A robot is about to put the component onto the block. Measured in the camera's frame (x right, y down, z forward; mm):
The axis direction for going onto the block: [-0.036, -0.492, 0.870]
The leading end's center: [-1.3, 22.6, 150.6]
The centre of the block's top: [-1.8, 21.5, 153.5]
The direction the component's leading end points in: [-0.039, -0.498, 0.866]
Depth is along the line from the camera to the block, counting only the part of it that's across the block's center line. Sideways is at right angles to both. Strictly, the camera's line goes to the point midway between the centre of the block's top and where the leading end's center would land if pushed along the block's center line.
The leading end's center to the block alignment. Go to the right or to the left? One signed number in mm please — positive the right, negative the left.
-0.4

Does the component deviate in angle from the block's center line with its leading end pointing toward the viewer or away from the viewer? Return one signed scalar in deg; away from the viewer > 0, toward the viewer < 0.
-0.4

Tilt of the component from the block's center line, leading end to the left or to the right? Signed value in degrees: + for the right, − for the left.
-0.2

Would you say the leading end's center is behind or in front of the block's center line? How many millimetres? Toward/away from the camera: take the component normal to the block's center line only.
in front, 0.4 mm
